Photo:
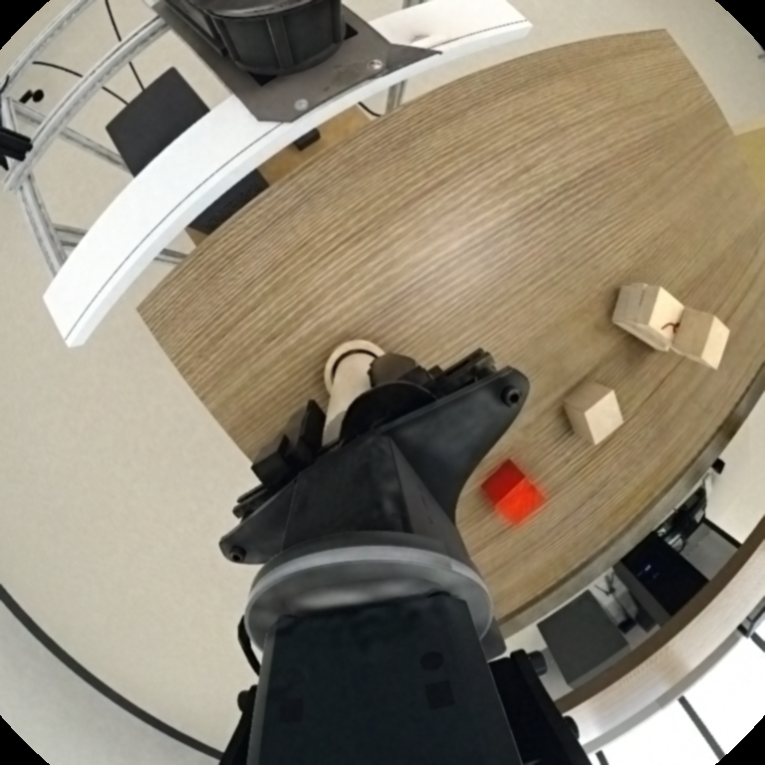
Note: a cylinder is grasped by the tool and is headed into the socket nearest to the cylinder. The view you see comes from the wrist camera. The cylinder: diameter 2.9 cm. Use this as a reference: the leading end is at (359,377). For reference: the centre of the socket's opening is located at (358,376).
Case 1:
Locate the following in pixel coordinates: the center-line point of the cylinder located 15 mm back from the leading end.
(360,384)

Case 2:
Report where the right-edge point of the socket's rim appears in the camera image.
(386,376)

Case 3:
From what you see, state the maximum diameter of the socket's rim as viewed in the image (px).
55

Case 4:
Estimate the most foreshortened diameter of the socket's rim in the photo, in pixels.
54

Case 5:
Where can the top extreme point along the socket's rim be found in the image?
(358,348)

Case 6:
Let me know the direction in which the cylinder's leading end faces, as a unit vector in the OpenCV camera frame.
[-0.08, -0.27, 0.96]

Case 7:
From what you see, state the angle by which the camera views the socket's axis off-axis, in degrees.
11

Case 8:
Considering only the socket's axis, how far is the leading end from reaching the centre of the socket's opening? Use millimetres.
Can't tell exactly from nearly end-on: probably 0 to 13 mm. A look from the side would help.

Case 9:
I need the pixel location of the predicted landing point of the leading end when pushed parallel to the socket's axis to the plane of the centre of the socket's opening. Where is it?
(359,376)

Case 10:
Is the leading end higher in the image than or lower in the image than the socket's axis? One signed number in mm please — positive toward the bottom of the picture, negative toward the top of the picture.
+0.1

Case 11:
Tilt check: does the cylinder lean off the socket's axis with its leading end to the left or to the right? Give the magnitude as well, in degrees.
1° left

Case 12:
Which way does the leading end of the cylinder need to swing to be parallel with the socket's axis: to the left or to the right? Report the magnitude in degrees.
1° right

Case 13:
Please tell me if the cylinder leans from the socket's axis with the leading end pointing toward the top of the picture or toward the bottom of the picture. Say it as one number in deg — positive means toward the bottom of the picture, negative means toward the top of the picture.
-3

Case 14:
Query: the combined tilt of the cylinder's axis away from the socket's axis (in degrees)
3
